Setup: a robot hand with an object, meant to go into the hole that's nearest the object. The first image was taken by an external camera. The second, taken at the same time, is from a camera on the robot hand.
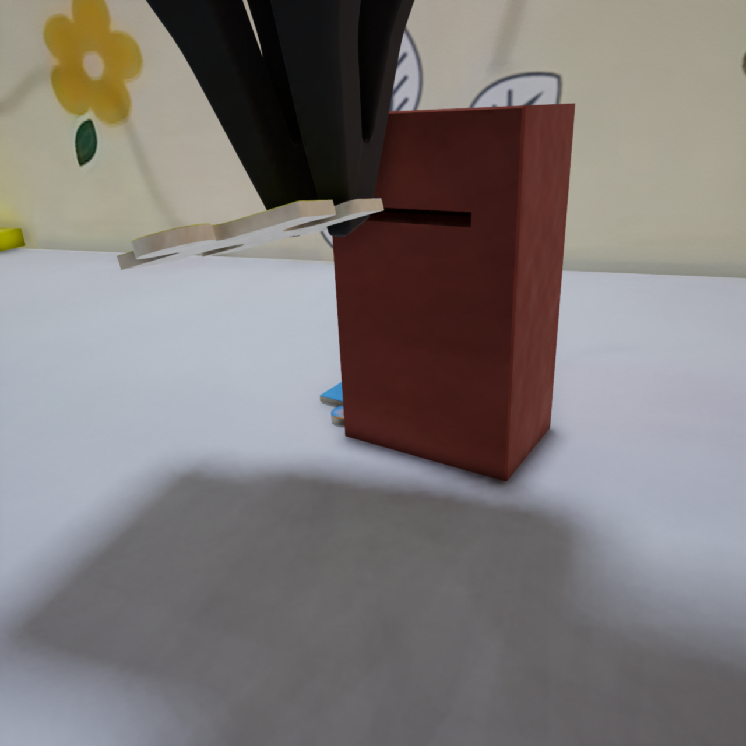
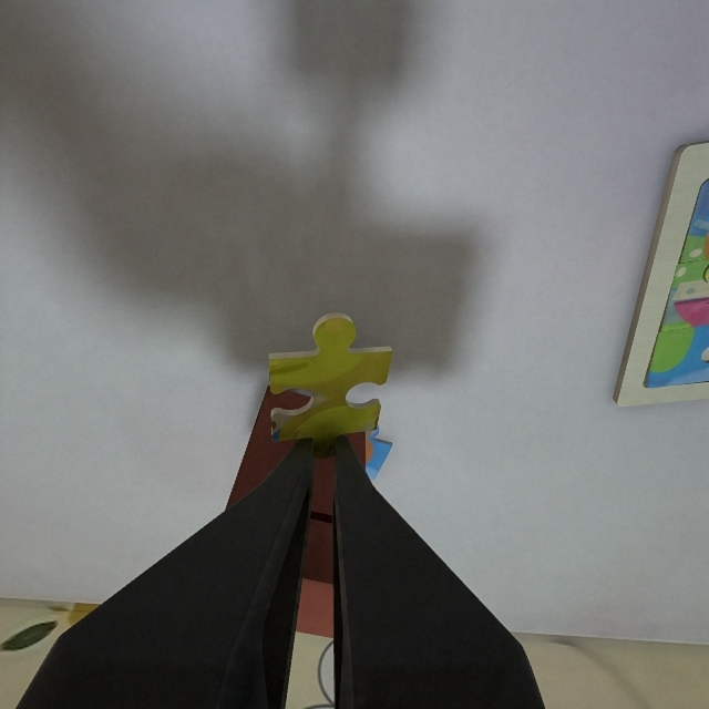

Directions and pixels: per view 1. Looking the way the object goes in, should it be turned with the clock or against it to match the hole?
With it
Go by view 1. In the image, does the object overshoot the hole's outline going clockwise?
No.
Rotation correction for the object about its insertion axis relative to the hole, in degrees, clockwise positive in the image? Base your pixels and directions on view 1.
+16
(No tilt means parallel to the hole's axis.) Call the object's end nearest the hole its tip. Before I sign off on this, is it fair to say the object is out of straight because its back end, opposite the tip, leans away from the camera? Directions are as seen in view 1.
No
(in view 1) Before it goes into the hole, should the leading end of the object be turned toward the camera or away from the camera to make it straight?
toward
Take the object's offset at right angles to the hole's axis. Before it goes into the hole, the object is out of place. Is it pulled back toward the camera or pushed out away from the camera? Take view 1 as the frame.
Pulled back
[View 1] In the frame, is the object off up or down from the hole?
up
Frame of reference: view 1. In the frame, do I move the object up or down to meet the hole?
down
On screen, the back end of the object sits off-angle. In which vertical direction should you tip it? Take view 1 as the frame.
Down
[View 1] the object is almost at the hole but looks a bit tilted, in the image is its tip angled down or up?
its tip is angled down.
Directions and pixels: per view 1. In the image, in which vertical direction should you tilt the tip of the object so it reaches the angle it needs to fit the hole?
Up
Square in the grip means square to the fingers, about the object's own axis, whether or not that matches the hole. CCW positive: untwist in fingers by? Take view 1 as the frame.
-13°
